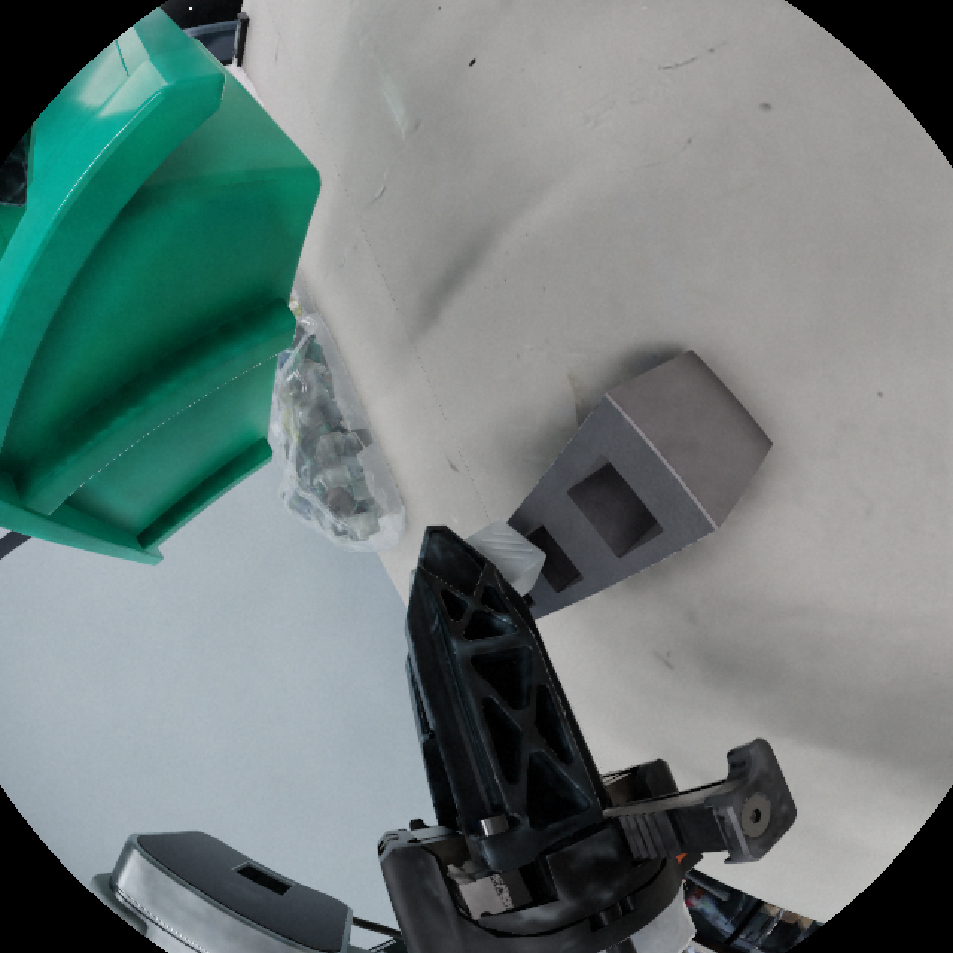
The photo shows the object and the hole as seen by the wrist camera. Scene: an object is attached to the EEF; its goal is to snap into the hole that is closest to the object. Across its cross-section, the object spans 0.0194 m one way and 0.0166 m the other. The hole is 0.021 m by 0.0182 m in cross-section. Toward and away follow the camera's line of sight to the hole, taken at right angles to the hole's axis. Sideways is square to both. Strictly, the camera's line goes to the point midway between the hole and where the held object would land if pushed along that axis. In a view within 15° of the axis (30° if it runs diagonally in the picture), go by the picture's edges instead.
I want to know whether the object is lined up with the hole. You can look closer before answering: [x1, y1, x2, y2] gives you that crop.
[450, 450, 630, 630]
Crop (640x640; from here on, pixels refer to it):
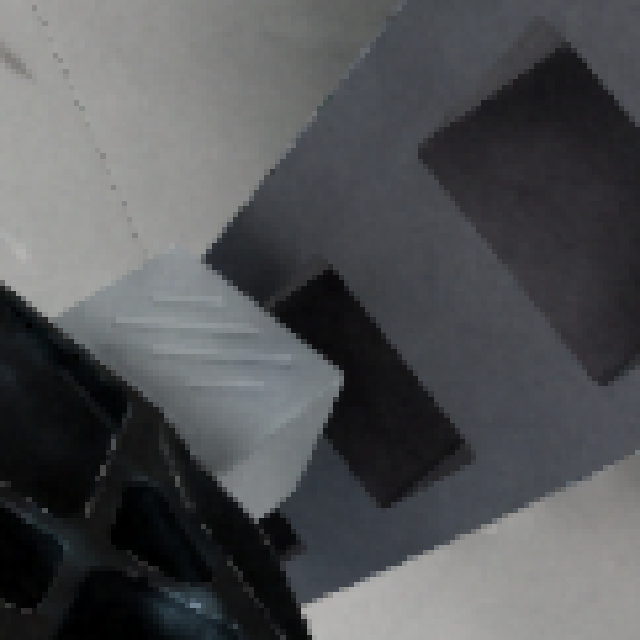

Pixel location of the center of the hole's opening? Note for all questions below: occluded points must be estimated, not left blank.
x=353, y=389

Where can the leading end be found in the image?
x=239, y=367

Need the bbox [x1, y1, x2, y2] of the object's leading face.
[143, 237, 350, 491]

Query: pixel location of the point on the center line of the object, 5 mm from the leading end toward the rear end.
x=202, y=394

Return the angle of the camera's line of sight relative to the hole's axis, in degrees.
60°

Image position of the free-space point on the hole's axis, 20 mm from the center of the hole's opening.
x=173, y=522

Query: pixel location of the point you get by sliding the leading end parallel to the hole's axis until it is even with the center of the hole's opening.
x=272, y=344

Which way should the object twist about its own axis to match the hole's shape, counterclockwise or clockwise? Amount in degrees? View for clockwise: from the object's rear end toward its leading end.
clockwise, 20°

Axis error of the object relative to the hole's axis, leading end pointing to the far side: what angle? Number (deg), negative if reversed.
11

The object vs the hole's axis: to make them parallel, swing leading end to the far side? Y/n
no

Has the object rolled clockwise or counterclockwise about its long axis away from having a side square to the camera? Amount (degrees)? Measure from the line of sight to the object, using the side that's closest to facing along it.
counterclockwise, 23°

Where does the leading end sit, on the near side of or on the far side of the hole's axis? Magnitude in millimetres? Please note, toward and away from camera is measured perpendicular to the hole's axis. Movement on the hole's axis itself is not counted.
far side, 6.8 mm

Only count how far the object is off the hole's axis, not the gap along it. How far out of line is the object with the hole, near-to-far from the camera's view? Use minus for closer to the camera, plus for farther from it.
+6.8 mm
